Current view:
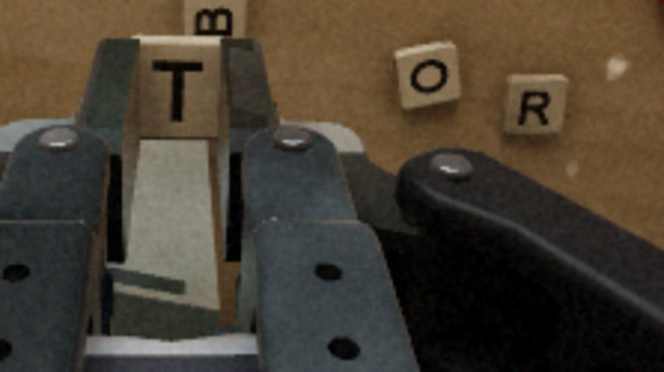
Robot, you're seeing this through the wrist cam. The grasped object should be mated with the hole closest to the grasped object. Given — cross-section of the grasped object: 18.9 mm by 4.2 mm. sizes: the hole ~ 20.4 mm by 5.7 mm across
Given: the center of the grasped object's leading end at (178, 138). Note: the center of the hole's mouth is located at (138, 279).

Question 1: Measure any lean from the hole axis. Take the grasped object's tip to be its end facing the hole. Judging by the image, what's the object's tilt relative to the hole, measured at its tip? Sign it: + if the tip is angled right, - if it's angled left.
12°
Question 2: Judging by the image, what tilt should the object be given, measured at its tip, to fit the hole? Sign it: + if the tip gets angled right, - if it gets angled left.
-12°
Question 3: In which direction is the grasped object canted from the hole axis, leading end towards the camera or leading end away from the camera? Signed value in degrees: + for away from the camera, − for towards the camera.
-3
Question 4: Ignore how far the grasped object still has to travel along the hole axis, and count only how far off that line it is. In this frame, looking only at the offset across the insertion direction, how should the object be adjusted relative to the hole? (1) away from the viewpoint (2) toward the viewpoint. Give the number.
1
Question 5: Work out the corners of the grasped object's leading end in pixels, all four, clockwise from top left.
(128, 134), (227, 135), (229, 142), (126, 140)
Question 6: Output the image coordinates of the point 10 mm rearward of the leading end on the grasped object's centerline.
(179, 86)
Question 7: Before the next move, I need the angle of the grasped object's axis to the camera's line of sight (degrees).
72
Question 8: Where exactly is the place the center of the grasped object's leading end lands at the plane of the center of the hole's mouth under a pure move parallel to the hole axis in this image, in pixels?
(139, 297)
